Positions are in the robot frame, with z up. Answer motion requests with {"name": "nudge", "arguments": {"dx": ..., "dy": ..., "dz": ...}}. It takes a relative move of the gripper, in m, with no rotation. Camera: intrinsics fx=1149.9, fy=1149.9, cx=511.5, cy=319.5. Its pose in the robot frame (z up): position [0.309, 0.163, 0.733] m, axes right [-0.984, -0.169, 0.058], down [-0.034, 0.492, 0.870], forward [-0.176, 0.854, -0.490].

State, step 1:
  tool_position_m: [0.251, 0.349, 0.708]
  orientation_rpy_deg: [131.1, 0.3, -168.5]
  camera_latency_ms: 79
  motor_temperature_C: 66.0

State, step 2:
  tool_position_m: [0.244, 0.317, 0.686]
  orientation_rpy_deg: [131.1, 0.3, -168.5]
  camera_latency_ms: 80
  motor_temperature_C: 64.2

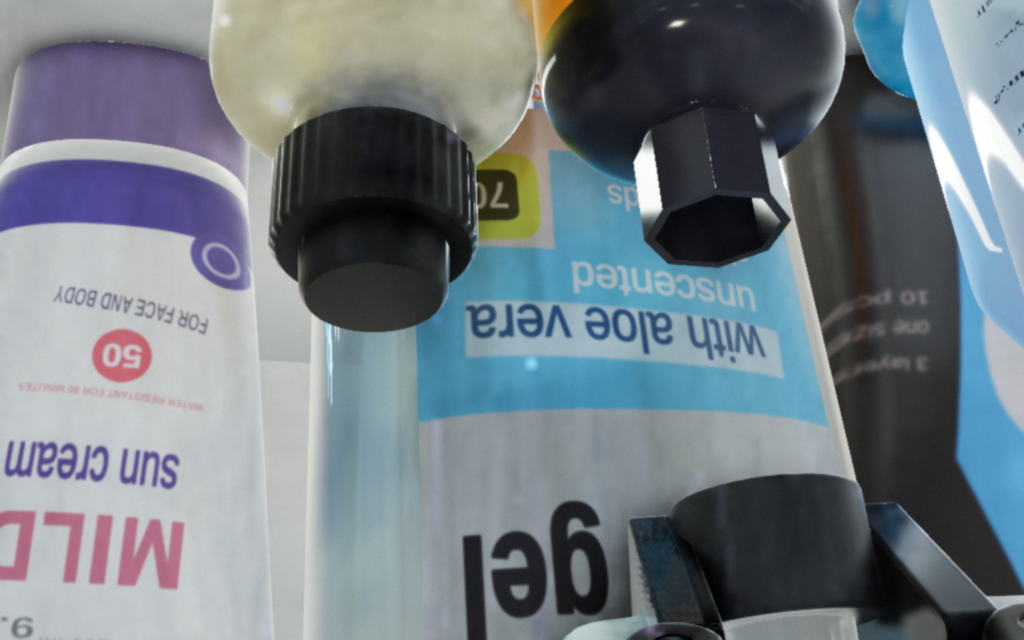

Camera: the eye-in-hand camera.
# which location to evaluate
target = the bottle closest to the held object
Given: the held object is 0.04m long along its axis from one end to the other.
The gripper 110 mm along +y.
{"name": "nudge", "arguments": {"dx": 0.000, "dy": 0.110, "dz": 0.000}}
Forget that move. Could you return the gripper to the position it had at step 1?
{"name": "nudge", "arguments": {"dx": 0.007, "dy": 0.032, "dz": 0.022}}
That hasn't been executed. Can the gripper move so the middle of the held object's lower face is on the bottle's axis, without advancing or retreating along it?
{"name": "nudge", "arguments": {"dx": 0.005, "dy": -0.012, "dz": 0.000}}
